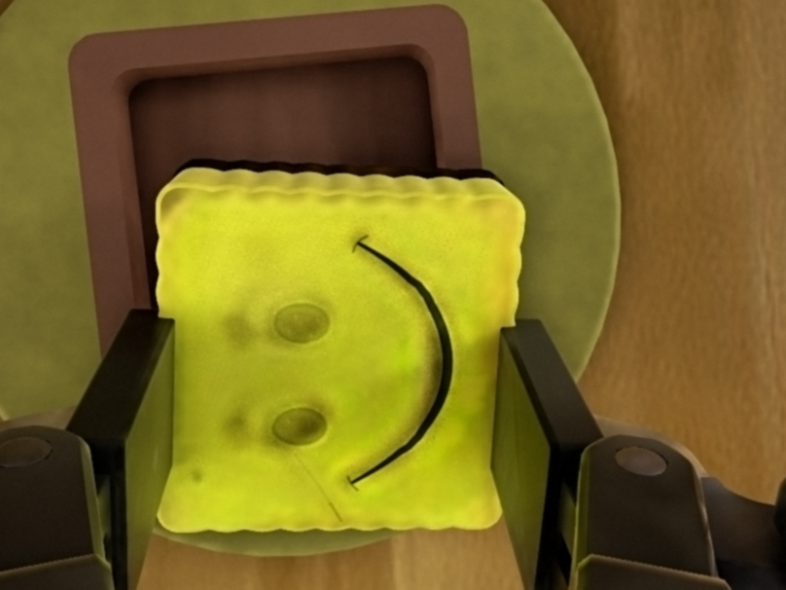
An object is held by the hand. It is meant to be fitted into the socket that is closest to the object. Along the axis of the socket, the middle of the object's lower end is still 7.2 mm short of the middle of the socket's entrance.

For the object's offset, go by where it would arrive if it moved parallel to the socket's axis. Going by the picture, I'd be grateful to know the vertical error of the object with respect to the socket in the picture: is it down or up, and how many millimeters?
Down, 17 mm
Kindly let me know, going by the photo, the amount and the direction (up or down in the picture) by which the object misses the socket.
Down, 17 mm
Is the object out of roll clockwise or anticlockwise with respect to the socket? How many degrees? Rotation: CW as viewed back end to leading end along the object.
Clockwise, 8°
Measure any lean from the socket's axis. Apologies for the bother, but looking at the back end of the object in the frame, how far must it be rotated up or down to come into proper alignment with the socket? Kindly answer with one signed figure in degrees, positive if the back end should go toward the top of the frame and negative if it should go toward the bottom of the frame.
+11°
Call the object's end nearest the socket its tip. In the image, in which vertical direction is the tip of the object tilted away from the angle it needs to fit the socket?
Up
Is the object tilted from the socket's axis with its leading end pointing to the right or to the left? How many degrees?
Left, 1°
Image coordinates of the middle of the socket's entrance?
[290, 217]
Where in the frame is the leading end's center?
[337, 321]
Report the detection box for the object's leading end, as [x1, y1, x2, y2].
[175, 156, 504, 470]
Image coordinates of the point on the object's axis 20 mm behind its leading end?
[339, 364]
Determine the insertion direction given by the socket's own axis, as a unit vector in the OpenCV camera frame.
[-0.10, -0.01, 0.99]
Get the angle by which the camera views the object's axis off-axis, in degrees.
18°
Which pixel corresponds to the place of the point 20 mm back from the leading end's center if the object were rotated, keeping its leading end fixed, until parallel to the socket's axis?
[337, 339]
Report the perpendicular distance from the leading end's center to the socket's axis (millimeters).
19 mm
